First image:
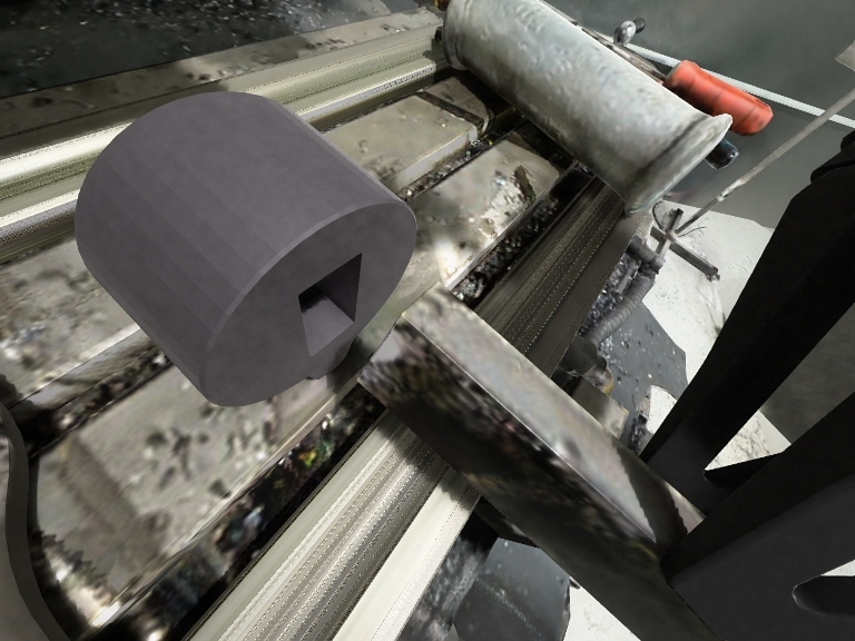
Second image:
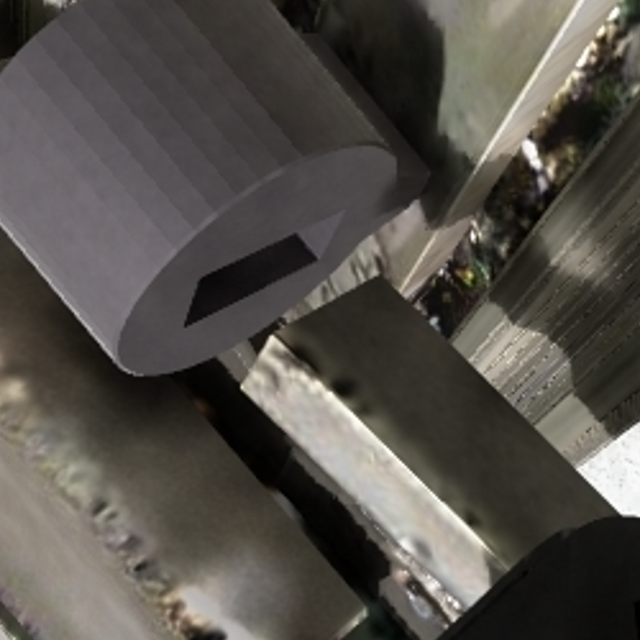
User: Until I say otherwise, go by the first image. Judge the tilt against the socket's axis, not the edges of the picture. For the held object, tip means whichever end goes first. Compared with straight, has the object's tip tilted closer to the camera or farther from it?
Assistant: Closer to the camera.

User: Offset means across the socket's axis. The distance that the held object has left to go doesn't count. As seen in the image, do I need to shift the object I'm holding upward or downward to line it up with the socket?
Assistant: downward
